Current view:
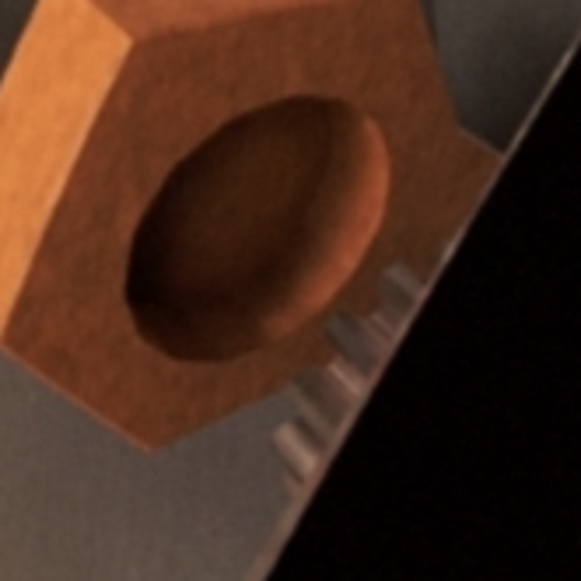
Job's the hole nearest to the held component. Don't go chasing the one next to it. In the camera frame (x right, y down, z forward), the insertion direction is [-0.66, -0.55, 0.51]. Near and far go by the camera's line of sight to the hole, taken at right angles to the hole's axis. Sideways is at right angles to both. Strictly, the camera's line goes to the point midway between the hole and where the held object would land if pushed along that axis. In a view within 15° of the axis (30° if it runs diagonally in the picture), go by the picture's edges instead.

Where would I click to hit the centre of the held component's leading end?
[414, 375]
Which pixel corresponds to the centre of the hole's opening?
[266, 238]
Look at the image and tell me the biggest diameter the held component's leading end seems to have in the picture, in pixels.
336 px
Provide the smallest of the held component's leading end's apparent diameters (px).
175 px
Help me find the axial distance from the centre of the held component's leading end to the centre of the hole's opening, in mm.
27 mm
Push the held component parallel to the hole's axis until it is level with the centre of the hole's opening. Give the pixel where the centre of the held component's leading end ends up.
[288, 255]
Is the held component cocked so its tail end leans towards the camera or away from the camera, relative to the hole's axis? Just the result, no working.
Towards
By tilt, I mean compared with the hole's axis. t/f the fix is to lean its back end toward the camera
false
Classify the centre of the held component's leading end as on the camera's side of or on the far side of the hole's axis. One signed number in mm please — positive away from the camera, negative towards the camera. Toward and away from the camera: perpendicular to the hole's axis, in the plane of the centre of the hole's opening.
6
